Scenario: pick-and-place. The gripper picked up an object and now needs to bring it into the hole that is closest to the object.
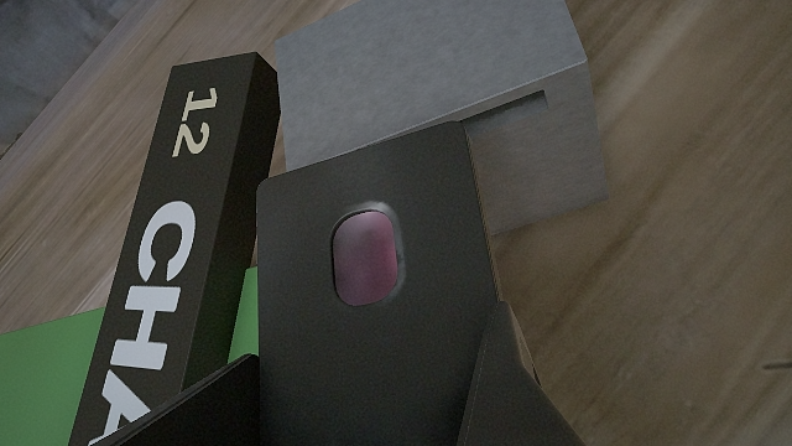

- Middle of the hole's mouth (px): (445, 136)
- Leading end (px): (359, 157)
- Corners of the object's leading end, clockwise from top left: (258, 180), (458, 116), (468, 133), (275, 192)
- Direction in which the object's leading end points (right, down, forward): [-0.11, -0.91, 0.40]
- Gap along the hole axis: 11.6 mm
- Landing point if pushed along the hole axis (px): (354, 122)
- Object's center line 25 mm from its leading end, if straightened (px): (373, 241)
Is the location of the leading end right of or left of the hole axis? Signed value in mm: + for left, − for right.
25.5
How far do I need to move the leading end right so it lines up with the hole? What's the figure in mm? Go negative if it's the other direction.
25.5
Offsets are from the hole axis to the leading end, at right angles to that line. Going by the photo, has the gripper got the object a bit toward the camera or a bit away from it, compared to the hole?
A bit toward the camera, 16.8 mm.
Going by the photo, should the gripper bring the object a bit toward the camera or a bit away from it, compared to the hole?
A bit away from the camera, 16.8 mm.
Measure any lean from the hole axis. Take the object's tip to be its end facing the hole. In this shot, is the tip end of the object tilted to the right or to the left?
It's tilted to the right.
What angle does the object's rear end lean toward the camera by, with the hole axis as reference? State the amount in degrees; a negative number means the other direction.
0
